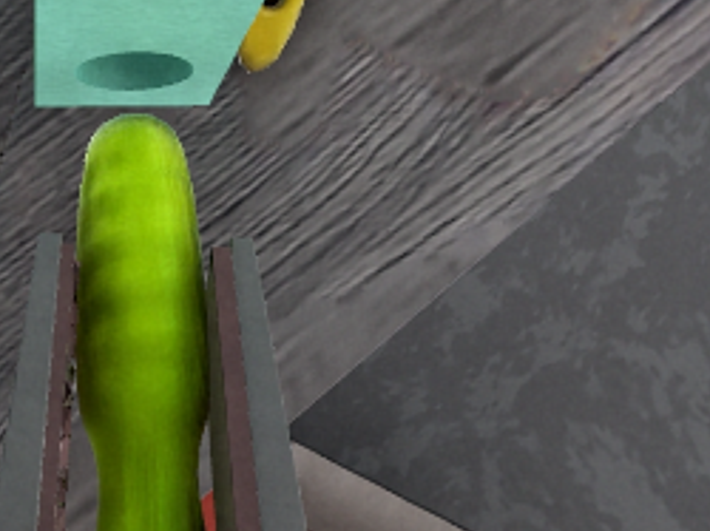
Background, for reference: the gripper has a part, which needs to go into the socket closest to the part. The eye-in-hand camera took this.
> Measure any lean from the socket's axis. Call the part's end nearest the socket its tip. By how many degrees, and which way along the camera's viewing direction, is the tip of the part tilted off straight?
15° away from the camera

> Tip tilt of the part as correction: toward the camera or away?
As correction, the tip should be tilted 15° toward the camera.

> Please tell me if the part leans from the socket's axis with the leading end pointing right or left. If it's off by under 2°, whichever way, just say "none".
none

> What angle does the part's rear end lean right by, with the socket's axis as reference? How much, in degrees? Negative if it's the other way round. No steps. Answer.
1
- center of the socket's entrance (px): (134, 72)
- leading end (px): (133, 126)
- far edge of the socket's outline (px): (134, 90)
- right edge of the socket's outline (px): (193, 70)
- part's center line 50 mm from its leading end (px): (146, 425)
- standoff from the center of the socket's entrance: 11.2 mm
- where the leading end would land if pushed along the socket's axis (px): (131, 67)
